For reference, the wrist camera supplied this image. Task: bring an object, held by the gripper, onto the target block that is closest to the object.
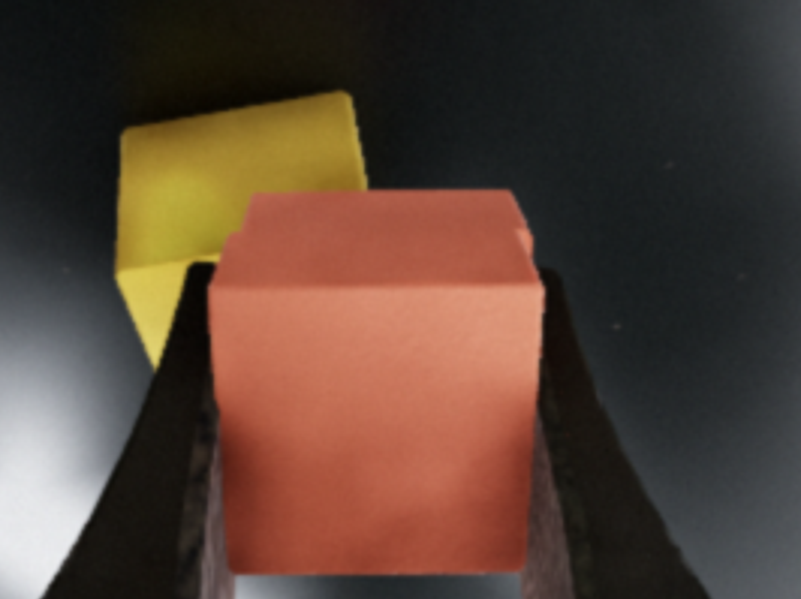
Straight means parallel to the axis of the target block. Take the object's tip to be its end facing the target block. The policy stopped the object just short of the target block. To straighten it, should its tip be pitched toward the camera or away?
Its tip should be pitched toward the camera.
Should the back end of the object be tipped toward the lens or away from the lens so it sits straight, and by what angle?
Away from the lens, 25°
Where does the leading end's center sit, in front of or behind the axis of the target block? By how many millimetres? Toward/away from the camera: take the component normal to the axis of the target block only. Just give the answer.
10.4 mm in front
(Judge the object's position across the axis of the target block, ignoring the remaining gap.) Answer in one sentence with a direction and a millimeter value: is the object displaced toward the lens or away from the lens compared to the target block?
It is displaced 10.4 mm toward the lens.
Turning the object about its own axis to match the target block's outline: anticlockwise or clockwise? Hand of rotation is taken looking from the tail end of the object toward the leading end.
anticlockwise
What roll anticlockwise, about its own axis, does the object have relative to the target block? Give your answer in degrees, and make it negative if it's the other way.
-8
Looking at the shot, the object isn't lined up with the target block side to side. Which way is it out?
Right
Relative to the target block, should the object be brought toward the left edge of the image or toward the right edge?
It should be brought toward the left edge.
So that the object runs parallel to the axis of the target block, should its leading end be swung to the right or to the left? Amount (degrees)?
5 degrees left
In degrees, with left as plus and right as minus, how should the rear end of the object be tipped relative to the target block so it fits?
-5°
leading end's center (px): (381, 316)
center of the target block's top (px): (267, 333)
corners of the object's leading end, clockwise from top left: (249, 190), (513, 187), (500, 431), (262, 433)
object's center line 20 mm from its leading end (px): (385, 385)
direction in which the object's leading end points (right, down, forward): [0.00, -0.41, 0.91]
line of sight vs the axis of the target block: 48 degrees
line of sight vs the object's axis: 23 degrees
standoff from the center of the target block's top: 9.1 mm
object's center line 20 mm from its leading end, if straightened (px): (403, 438)
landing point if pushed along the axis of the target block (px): (373, 268)
